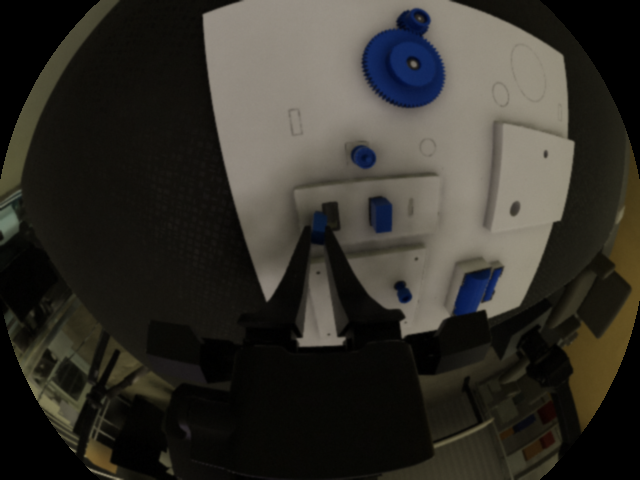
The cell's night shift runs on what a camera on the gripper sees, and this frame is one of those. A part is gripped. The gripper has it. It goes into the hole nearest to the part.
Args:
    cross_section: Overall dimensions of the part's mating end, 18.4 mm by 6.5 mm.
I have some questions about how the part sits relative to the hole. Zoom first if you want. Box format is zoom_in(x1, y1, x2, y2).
zoom_in(270, 170, 370, 270)
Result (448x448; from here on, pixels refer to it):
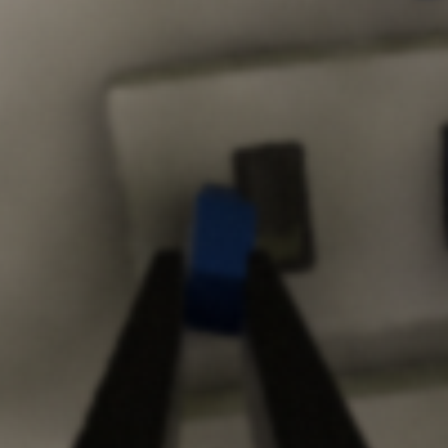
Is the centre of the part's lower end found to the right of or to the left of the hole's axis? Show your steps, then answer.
Leading end at (211, 235), hole at (274, 211)
Gap along the axis ≈ 1.6 mm
Pushed straight in, it lands at (211, 231)
Its miss has a component of 65.2 px to the left
Scale that way ≈ 5.87 px/mm
Offset = 65.2 / 5.87 = 11.1 mm
Final answer: left
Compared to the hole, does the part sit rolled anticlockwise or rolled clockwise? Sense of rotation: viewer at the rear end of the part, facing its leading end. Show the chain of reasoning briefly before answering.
Across its leading end, its midline runs from (192, 231) to (230, 238)
Matched to the hole, that would run from (192, 237) to (230, 232)
So it's rolled about 19° clockwise
Final answer: clockwise
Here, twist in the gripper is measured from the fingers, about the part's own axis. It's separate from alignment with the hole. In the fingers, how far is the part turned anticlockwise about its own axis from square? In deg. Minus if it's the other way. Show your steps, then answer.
Across its leading end, its midline runs from (192, 231) to (230, 238)
Square in the fingers, that would run from (192, 235) to (230, 234)
So it's rolled about 12° clockwise
Final answer: -12
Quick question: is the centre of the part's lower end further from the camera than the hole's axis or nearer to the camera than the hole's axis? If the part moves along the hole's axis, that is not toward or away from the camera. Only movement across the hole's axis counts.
further
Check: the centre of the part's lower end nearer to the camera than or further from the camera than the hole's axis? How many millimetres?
further, 2.4 mm
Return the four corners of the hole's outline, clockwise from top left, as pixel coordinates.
(245, 160), (290, 155), (301, 259), (258, 265)
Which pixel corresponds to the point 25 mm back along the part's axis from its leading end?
(215, 301)
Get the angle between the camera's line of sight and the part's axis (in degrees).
23°
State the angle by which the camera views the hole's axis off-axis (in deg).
23°
